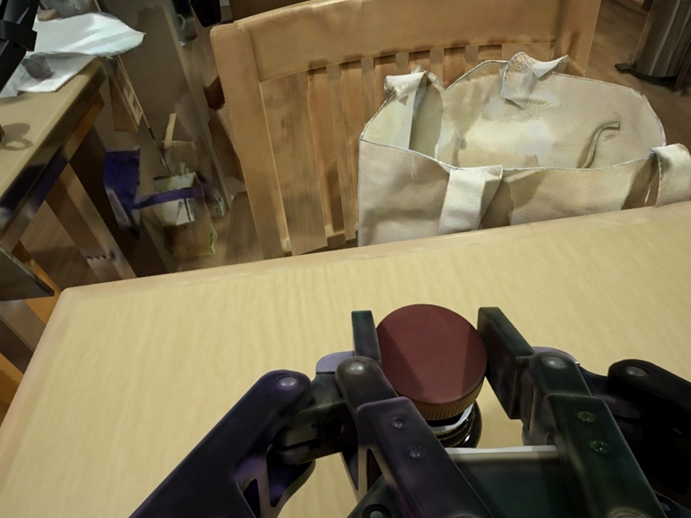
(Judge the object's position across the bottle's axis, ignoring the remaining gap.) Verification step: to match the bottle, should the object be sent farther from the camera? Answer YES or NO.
YES

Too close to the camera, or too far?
Too close.

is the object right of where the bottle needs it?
no

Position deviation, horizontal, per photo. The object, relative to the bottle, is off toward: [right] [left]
Left

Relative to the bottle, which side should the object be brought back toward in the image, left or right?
Right

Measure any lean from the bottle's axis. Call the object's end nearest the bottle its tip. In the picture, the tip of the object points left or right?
left
